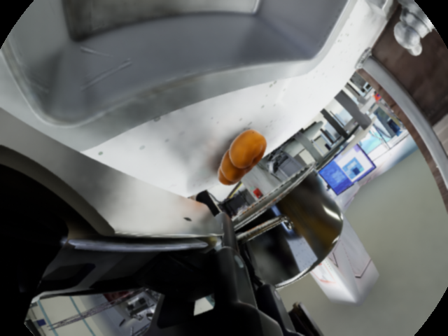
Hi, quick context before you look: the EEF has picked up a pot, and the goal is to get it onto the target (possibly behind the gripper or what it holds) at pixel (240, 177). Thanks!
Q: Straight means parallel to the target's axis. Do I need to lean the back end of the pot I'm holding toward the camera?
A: Yes.

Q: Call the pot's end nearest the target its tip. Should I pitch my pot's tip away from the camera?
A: Yes.

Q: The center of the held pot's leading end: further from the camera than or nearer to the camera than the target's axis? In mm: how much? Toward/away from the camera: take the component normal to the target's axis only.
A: Can't tell exactly from this view: somewhere between 6.0 mm further and 26.0 mm further. A closer look or another angle would help.

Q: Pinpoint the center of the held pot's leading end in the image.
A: x=257, y=203

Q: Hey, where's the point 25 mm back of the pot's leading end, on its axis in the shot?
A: x=272, y=224

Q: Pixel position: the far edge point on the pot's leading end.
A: x=256, y=200

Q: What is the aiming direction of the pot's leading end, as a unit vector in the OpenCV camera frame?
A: [-0.57, -0.80, 0.22]

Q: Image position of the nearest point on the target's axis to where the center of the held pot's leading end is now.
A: x=259, y=202

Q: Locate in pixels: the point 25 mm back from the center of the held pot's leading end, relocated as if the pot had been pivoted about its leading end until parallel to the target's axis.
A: x=273, y=224

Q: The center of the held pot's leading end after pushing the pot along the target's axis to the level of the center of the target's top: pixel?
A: x=240, y=180
